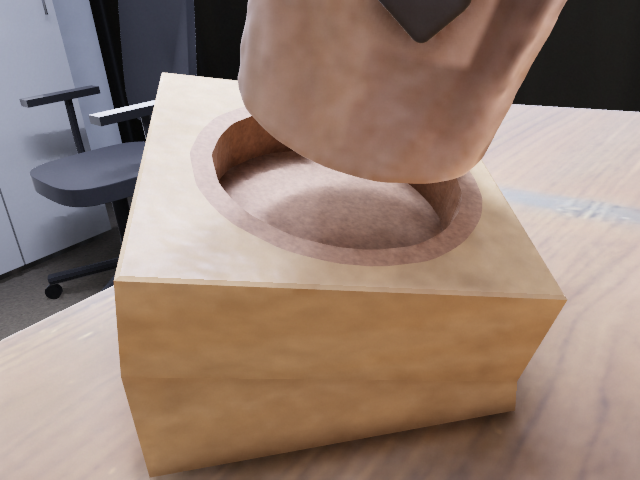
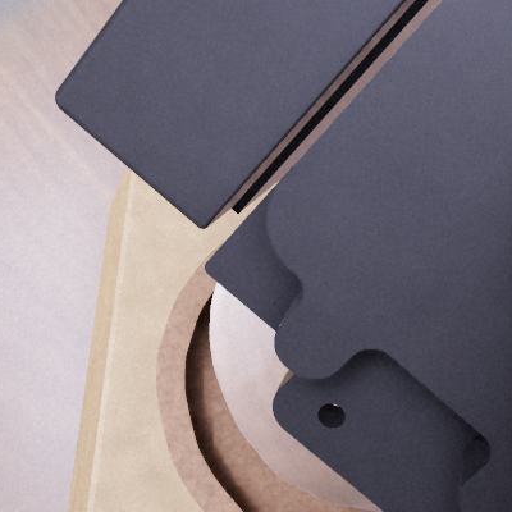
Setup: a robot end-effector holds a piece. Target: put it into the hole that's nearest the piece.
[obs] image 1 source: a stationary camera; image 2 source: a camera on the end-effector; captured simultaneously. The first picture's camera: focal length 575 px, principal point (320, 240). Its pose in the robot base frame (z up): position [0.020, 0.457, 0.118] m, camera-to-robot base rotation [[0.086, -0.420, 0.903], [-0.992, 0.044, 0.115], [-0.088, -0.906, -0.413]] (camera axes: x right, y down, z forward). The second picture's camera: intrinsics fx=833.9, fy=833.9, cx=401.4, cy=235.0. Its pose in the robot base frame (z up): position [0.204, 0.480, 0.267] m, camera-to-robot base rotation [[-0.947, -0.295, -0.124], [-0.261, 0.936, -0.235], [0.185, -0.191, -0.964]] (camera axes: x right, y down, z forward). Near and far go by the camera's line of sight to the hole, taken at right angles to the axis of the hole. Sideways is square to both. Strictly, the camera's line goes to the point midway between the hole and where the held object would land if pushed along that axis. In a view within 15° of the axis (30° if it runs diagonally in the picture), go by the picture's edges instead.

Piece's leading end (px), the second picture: (362, 345)
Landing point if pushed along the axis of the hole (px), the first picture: (350, 163)
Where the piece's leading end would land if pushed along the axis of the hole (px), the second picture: (329, 365)
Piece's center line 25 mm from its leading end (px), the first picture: (391, 20)
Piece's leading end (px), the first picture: (363, 106)
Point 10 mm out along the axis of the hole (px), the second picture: (357, 372)
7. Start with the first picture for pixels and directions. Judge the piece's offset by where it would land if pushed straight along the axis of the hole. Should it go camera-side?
Yes.
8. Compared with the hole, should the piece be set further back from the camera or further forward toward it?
Further forward
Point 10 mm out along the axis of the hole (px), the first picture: (345, 137)
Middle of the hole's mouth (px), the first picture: (338, 167)
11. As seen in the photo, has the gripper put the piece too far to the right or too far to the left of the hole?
It has put it too far to the right.
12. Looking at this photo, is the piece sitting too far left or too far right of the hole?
It's sitting too far right.
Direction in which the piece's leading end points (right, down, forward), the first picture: [-0.24, 0.71, 0.67]
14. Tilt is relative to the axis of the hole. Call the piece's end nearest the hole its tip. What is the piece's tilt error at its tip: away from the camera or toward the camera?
The tip is off by 3° away from the camera.
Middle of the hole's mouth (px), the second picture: (340, 382)
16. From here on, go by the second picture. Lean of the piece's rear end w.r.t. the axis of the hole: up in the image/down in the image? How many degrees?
0°
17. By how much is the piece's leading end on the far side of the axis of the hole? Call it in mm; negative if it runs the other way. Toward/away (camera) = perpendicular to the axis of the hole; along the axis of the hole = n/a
0
